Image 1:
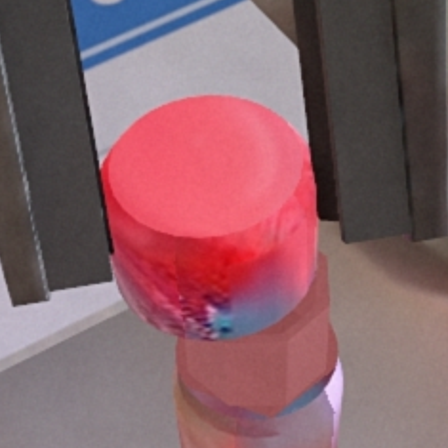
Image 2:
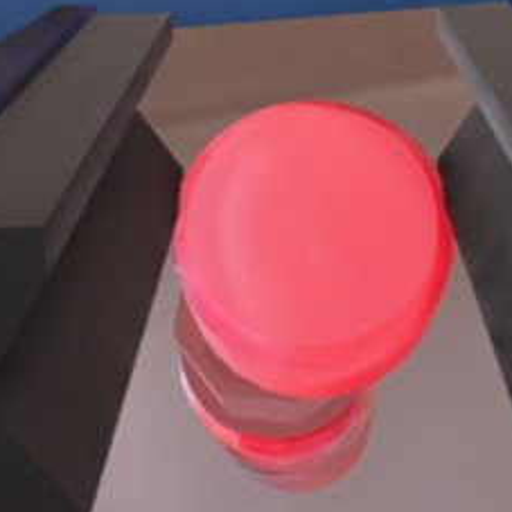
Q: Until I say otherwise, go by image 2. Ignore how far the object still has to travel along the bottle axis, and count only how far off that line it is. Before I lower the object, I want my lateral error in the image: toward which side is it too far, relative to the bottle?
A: The right.
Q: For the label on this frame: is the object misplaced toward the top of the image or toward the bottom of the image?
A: Top
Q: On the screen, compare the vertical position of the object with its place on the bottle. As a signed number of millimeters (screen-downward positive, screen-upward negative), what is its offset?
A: -2.0 mm
